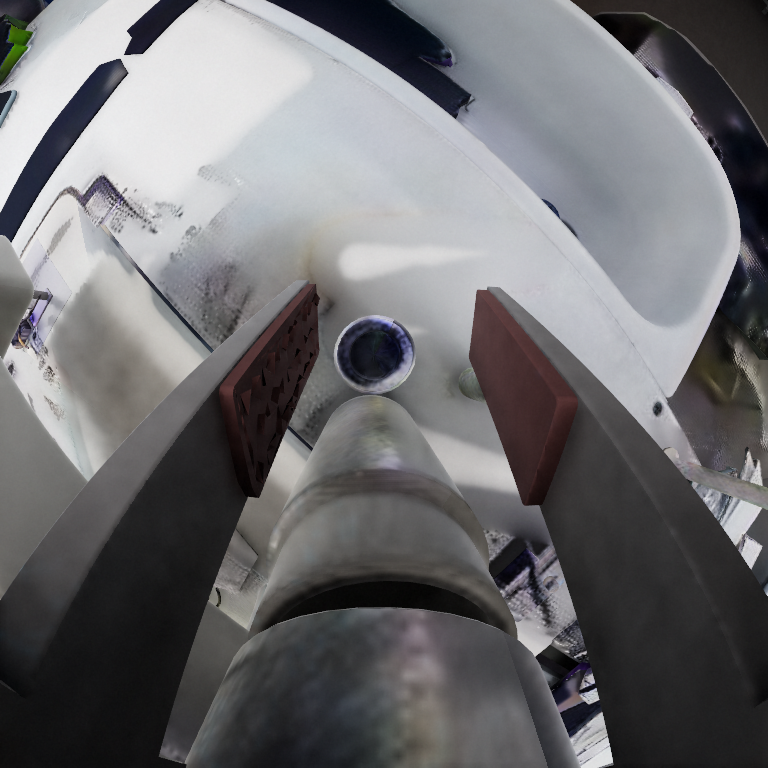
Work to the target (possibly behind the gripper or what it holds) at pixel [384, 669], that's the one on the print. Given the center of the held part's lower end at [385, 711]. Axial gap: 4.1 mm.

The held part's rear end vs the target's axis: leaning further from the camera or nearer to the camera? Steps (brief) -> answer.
Leading end at [385, 711]
10 mm back along its center line: [384, 751]
If it were straight, that would be at [388, 750]
The difference has a component of 0.7 px further from the camera
At about 2.24 px/mm, that's 0.7 / 2.24 = 0.3 mm
Its rear end leans asin(0.3 / 10) = 2° that way, so its leading end points nearer to the camera
Answer: Further
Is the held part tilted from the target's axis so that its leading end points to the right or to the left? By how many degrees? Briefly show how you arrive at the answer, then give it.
Leading end at [385, 711]
10 mm back along its center line: [384, 751]
If it were straight, that would be at [388, 750]
The difference has a component of 3.8 px to the left
At about 5.51 px/mm, that's 3.8 / 5.51 = 0.7 mm
Its rear end leans asin(0.7 / 10) = 4° that way, so its leading end points to the right
Answer: 4° right
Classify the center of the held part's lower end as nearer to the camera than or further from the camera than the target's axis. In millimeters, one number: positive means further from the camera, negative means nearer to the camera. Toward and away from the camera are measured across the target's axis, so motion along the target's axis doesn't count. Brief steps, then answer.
Leading end at [385, 711], target at [384, 669]
Gap along the axis ≈ 4.1 mm
Pushed straight on, it lands at [384, 697]
Its miss has a component of 28.1 px further from the camera
Scale that way ≈ 2.81 px/mm
Offset = 28.1 / 2.81 = 10.0 mm
Answer: 10.0
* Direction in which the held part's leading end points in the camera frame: [0.02, -0.13, 0.99]
